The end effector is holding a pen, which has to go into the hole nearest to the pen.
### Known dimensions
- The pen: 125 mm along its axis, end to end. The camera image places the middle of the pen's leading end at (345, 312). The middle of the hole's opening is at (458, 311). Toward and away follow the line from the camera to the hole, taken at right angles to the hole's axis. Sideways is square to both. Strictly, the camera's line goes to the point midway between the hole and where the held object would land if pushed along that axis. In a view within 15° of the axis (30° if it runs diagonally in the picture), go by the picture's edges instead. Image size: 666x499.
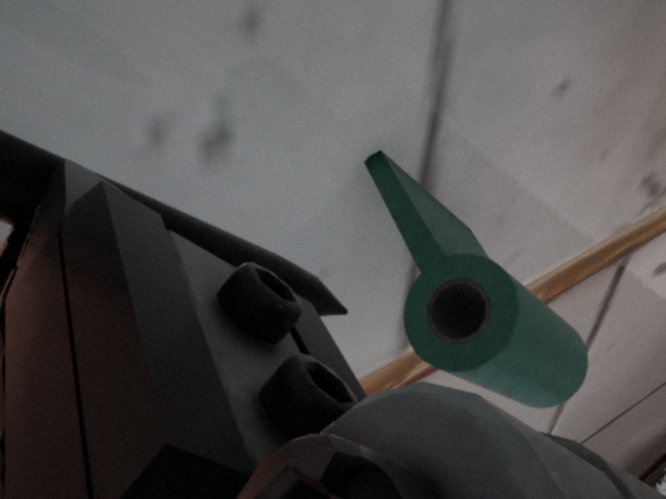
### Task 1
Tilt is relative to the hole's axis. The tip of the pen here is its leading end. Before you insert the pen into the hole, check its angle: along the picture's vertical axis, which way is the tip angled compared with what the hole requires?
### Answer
Up
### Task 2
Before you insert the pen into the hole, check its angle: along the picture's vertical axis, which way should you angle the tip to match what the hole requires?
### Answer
Down
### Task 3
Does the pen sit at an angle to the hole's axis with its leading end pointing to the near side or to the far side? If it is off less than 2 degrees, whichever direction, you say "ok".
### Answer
ok
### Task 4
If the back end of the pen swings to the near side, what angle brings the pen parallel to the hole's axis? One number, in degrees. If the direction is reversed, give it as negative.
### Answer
1.2
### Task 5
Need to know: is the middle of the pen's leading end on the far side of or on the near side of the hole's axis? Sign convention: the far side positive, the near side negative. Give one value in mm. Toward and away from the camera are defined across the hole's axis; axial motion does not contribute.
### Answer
6
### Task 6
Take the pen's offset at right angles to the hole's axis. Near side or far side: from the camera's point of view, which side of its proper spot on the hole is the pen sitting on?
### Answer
Far side
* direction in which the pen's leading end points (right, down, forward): [0.53, 0.27, 0.80]
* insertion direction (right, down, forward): [0.50, 0.29, 0.82]
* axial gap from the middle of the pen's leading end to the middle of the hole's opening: 29 mm
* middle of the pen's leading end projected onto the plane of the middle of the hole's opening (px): (413, 342)
